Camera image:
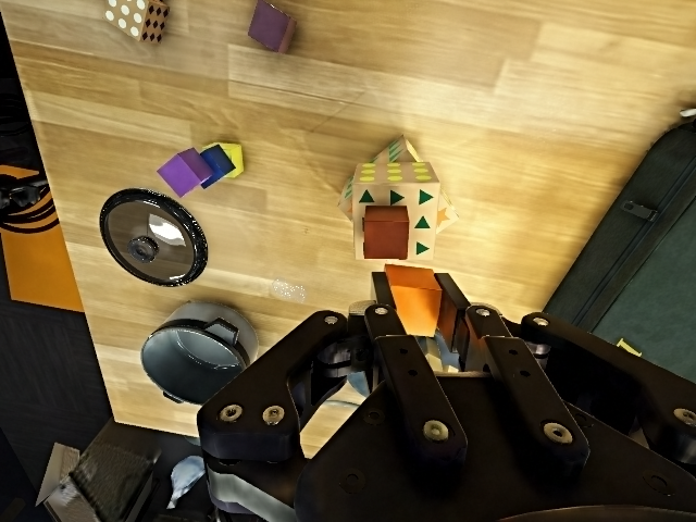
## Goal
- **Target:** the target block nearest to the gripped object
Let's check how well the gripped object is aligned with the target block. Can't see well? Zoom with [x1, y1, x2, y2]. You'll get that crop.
[320, 200, 470, 350]
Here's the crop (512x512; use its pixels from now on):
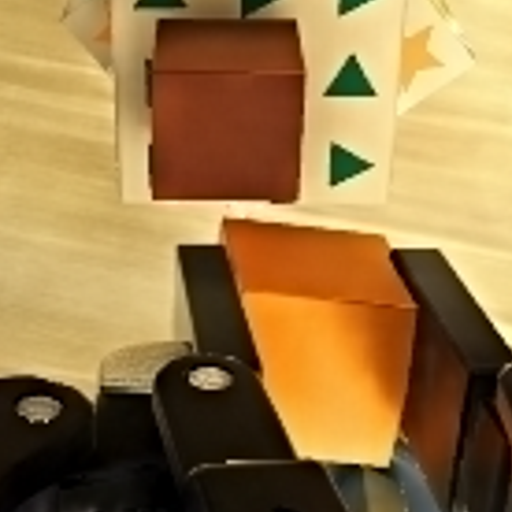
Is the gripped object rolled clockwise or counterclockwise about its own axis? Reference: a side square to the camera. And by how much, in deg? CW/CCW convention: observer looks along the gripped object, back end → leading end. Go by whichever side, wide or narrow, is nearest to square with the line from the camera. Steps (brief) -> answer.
Across its leading end, its midline runs from [208, 289] to [367, 307]
Square to the camera, that would run from [211, 324] to [366, 272]
So it's rolled about 28° clockwise
Answer: Clockwise, 28°
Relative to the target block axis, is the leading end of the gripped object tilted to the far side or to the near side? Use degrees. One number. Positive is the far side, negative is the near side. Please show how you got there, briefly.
If it were straight, the gripped object would be seen about 34° from end-on
It's seen about 28° from end-on
Its back end leans 34 - 28 = 6° to the near side, so its leading end points to the far side
Answer: 6
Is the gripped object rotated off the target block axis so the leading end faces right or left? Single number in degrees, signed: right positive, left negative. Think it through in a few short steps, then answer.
Leading end at [288, 298]
20 mm back along its center line: [311, 362]
If it were straight, that would be at [295, 376]
The difference has a component of 15.8 px right
At about 7.19 px/mm, that's 15.8 / 7.19 = 2.2 mm
Its back end leans asin(2.2 / 20) = 6° that way, so its leading end points left
Answer: -6
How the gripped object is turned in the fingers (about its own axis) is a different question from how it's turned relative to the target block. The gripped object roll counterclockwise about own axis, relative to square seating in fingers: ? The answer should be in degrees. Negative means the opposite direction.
-6
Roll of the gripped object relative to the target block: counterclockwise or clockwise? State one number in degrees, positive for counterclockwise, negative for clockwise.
-9
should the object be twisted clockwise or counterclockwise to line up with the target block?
counterclockwise
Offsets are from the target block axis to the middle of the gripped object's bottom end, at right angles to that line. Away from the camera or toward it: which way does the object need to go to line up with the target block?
toward
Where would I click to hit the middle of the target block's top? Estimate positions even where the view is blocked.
[226, 139]
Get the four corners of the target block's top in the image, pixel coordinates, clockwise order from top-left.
[149, 70], [307, 71], [299, 204], [150, 202]
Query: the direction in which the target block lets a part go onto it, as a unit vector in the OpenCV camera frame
[0.09, -0.49, 0.87]
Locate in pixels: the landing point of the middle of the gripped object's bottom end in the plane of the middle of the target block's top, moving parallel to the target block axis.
[280, 219]
